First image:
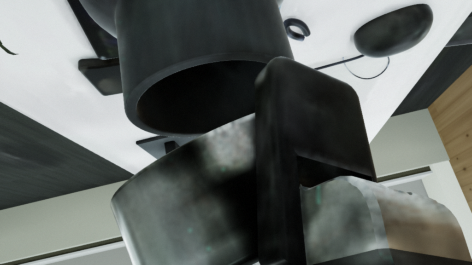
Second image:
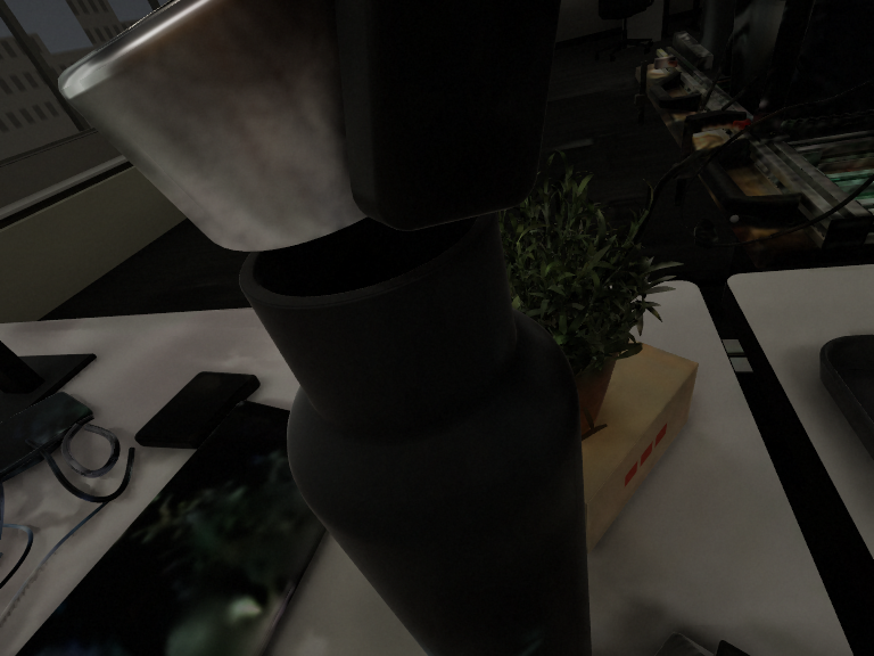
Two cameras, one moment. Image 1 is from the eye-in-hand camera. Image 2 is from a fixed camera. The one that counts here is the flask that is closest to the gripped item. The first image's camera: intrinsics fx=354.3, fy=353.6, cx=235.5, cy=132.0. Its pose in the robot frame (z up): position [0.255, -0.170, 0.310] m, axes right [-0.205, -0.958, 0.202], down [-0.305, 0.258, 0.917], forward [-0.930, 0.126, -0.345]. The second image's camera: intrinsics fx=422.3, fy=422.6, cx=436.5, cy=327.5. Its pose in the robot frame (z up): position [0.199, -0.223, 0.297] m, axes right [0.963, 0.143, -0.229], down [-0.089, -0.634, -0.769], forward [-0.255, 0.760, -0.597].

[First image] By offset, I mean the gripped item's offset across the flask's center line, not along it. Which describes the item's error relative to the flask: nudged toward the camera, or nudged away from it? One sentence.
It's nudged toward the camera.

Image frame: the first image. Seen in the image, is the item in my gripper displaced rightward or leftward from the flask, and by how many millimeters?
Leftward, 1.3 mm

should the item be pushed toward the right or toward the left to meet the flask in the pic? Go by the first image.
toward the right

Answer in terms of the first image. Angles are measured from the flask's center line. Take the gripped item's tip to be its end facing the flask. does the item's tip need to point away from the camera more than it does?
yes

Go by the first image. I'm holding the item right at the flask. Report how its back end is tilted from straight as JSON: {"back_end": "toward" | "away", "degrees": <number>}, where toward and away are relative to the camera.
{"back_end": "away", "degrees": 5.5}

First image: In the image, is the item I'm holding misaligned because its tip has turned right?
No

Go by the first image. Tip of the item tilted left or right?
Left
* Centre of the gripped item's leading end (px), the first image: [220, 158]
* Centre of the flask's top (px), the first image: [215, 104]
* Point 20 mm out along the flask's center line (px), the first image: [229, 173]
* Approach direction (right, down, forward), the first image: [-0.20, -0.92, 0.35]
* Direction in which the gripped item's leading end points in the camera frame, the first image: [-0.43, -0.87, 0.23]
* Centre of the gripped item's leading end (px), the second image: [353, 128]
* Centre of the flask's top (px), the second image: [365, 228]
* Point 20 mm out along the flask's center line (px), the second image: [323, 112]
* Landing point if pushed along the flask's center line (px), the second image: [385, 224]
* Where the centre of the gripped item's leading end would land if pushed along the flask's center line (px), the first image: [209, 99]
